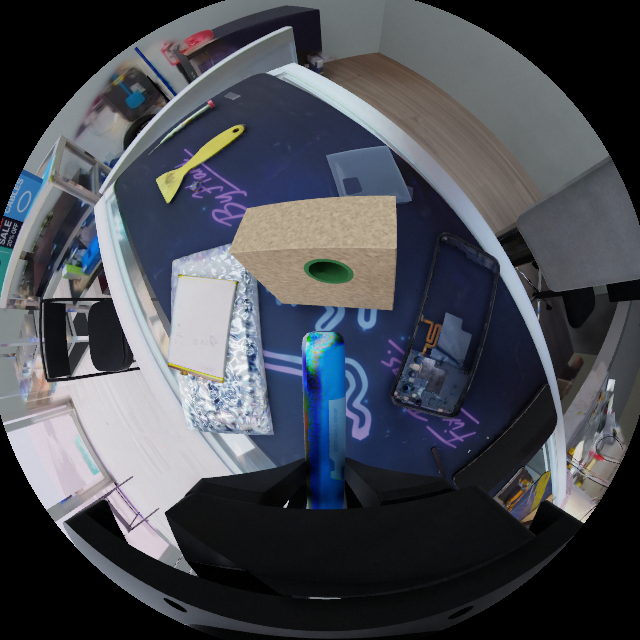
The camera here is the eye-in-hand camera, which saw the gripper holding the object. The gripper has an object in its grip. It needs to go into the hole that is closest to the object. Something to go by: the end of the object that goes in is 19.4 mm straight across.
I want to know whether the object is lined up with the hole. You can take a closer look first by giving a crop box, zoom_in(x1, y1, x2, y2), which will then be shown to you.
zoom_in(170, 190, 450, 470)
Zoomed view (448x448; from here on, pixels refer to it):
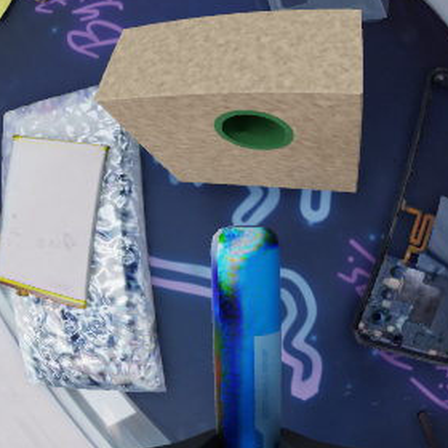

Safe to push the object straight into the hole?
Not yet. Tilt the object's tail end 10 degrees to the left and 11 degrees toward the viewer, pivoting on its leading end. Move the object 0.21 cm to the left. Then push it straight in.

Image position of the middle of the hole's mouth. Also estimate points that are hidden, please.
(253, 131)

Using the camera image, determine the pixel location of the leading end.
(245, 225)

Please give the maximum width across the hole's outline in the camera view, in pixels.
65 px

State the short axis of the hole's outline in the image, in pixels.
31 px

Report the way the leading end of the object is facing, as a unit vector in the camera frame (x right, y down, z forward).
[-0.01, -1.00, 0.09]

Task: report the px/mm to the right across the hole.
3.2

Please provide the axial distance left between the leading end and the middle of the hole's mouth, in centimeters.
2.98 cm

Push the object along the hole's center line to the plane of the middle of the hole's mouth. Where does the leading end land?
(260, 132)

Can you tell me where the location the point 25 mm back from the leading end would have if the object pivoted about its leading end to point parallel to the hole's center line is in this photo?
(230, 314)

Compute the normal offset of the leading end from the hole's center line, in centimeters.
0.21 cm
